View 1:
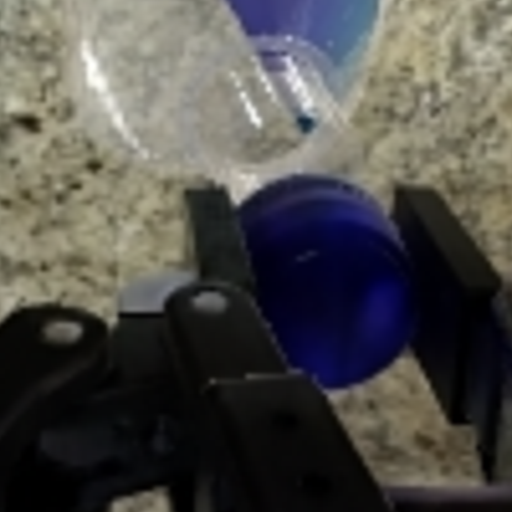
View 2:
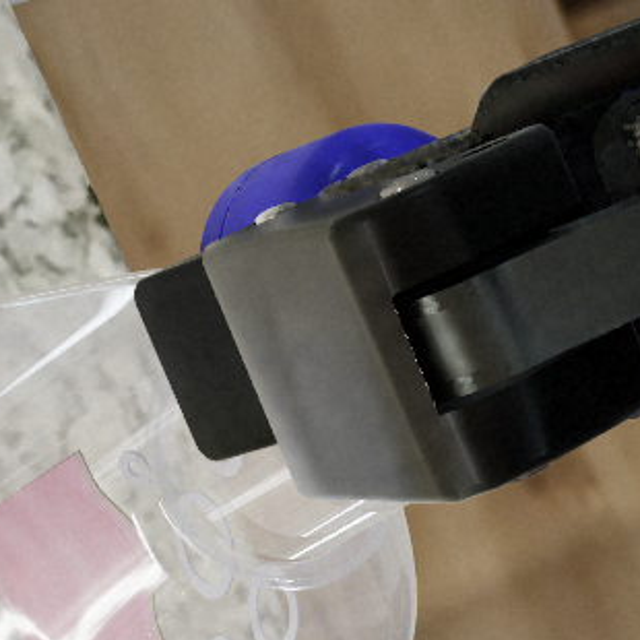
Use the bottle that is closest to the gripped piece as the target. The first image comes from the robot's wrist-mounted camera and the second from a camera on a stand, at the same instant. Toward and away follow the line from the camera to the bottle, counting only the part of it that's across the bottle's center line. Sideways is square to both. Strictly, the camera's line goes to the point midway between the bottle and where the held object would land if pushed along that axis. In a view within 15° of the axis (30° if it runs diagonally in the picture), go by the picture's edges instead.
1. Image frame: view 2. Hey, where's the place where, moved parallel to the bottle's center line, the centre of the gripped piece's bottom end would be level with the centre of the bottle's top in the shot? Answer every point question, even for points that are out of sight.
[288, 308]

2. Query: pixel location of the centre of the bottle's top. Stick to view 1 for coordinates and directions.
[292, 172]

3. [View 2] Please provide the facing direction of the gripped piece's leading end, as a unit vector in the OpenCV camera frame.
[-0.58, 0.22, 0.78]

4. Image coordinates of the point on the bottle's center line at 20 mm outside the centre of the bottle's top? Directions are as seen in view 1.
[327, 242]

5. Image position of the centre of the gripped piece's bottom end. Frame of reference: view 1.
[306, 254]

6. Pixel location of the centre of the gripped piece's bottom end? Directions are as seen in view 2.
[312, 292]

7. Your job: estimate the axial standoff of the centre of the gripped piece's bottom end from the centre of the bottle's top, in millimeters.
5.8

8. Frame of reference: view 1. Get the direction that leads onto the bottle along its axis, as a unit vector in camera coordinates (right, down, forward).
[-0.15, -0.42, 0.89]

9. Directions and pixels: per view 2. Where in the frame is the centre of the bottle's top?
[357, 402]

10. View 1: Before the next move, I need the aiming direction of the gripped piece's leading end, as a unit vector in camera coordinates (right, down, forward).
[-0.04, -0.31, 0.95]

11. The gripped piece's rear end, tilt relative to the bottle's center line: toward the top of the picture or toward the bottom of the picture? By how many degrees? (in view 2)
8° down

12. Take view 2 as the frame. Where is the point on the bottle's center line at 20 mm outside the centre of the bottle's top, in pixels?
[441, 348]

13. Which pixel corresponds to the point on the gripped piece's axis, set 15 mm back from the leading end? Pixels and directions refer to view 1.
[324, 302]

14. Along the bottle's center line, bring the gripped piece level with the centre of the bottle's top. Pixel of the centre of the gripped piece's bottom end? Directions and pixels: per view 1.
[296, 233]

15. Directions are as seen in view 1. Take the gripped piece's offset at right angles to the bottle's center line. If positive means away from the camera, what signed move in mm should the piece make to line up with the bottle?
-12.3 mm

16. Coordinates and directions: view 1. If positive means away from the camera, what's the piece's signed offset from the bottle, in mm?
+12.3 mm

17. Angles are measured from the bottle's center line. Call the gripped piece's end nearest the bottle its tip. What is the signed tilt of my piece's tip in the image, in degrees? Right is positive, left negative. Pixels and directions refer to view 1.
2°

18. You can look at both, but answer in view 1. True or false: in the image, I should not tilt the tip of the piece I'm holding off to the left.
False
